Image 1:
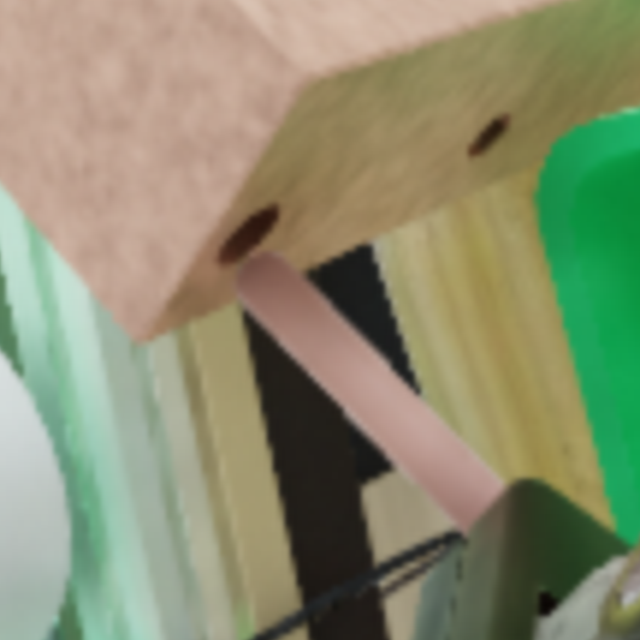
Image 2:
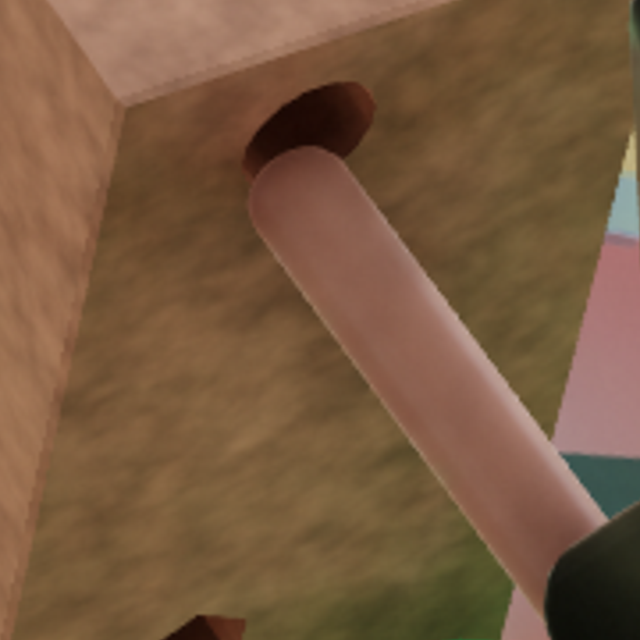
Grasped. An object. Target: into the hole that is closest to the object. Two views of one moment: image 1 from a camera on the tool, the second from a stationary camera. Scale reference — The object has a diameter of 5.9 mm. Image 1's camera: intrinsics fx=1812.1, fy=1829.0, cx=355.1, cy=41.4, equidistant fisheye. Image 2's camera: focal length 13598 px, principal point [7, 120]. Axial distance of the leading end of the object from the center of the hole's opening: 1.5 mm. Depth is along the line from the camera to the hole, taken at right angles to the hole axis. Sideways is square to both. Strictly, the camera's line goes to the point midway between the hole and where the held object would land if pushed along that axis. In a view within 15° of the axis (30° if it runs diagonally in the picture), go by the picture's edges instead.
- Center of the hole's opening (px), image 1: [248, 236]
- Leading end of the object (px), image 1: [248, 264]
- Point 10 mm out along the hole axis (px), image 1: [316, 309]
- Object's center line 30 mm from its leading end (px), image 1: [461, 485]
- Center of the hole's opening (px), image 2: [308, 136]
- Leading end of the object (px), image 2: [281, 171]
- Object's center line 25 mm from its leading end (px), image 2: [520, 495]
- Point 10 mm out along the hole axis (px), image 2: [399, 265]
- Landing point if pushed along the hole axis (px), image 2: [267, 152]
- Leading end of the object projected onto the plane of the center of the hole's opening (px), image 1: [238, 253]

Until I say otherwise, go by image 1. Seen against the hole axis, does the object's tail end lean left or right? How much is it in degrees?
Right, 1°

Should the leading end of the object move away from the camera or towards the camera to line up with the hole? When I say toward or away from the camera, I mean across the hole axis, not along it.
Towards

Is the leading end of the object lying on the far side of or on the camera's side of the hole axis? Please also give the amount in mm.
Far side, 1.8 mm

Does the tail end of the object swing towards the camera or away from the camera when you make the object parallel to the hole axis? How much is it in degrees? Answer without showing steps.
Away, 1°

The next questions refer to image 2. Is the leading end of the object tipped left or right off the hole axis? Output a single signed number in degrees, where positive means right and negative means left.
-1
